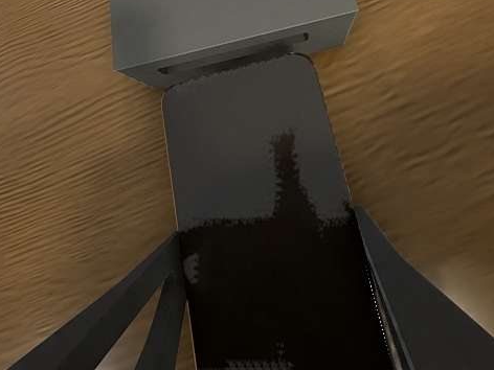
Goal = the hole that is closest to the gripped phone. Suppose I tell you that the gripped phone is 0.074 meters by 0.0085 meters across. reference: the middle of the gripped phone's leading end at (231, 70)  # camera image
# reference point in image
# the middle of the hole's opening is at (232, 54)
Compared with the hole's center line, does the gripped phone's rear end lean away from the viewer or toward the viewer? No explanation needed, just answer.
Away

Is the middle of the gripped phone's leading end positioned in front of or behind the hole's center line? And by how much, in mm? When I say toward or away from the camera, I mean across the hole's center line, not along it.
In front, 8 mm

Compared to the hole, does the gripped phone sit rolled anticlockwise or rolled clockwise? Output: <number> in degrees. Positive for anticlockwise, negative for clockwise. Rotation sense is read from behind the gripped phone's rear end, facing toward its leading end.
+7

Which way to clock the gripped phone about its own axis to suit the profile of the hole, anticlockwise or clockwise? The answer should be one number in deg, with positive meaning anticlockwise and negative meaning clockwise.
-7

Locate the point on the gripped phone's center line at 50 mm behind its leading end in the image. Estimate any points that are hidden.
(254, 183)

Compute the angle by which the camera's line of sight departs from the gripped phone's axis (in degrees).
76°

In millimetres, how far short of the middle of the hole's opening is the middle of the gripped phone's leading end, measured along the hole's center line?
10 mm

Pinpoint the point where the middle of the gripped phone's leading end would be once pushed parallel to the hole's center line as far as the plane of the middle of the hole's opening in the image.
(228, 49)

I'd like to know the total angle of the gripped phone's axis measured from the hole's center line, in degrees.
4°
